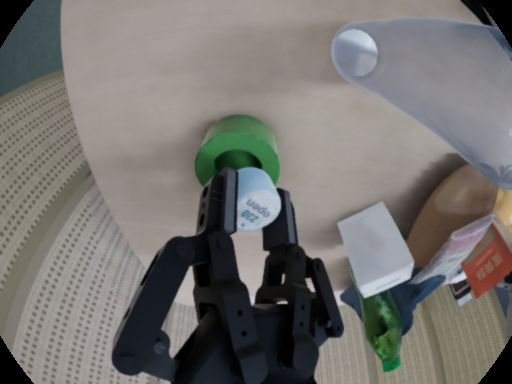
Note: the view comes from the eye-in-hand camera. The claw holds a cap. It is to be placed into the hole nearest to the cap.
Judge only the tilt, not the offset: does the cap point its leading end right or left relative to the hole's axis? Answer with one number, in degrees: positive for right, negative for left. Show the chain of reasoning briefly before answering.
Leading end at [246, 188]
20 mm back along its center line: [254, 209]
If it were straight, that would be at [245, 211]
The difference has a component of 8.8 px right
At about 1.73 px/mm, that's 8.8 / 1.73 = 5.1 mm
Its rear end leans asin(5.1 / 20) = 15° that way, so its leading end points left
Final answer: -15
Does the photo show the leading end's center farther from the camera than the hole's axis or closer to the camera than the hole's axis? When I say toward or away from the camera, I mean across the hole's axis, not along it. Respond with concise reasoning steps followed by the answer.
Leading end at [246, 188], hole at [237, 172]
Gap along the axis ≈ 21.5 mm
Pushed straight in, it lands at [247, 170]
Its miss has a component of 2.6 px closer to the camera
Scale that way ≈ 1.11 px/mm
Offset = 2.6 / 1.11 = 2.3 mm
Final answer: Closer
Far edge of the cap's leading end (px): [244, 208]
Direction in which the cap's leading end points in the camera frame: [-0.27, -0.61, 0.74]
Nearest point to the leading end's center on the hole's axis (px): [235, 190]
